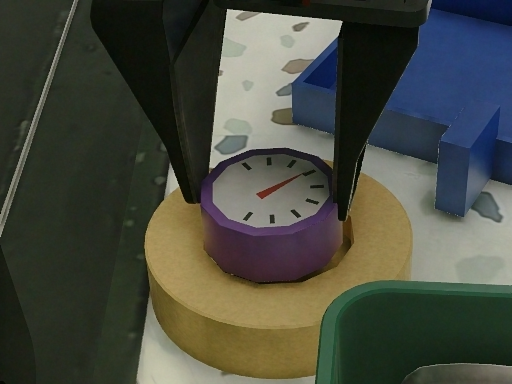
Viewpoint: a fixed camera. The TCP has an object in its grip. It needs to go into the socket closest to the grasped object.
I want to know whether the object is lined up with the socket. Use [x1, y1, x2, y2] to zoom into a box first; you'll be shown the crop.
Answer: [150, 74, 460, 384]
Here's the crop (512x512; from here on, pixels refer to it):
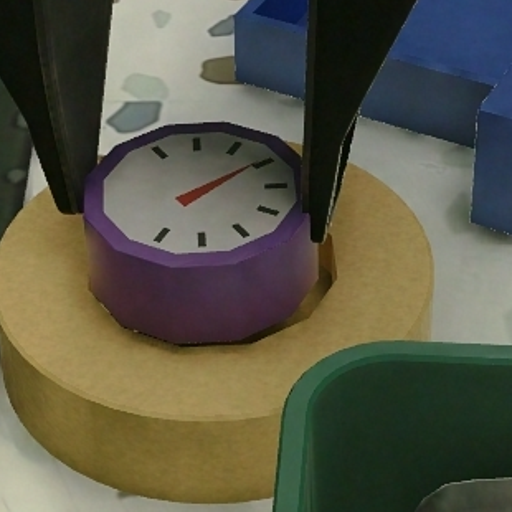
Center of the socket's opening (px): [211, 262]
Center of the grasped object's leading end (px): [203, 266]
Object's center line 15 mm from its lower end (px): [200, 209]
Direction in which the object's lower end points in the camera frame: [0.05, 0.78, 0.62]
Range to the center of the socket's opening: 39.1 cm
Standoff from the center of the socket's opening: 2.9 mm
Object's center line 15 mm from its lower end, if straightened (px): [201, 209]
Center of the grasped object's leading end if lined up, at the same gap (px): [211, 251]
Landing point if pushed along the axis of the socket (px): [204, 277]

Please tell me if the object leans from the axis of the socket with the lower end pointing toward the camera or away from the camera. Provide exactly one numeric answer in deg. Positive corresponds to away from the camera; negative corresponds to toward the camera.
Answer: 0

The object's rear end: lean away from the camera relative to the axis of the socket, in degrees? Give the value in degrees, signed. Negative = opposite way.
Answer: 0

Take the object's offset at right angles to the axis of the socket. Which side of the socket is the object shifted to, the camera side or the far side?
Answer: The camera side, 4.8 mm.

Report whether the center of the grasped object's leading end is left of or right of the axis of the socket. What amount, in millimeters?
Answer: Left, 1.7 mm

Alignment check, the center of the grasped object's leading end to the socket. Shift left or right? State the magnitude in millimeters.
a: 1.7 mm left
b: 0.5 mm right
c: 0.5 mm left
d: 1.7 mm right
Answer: d
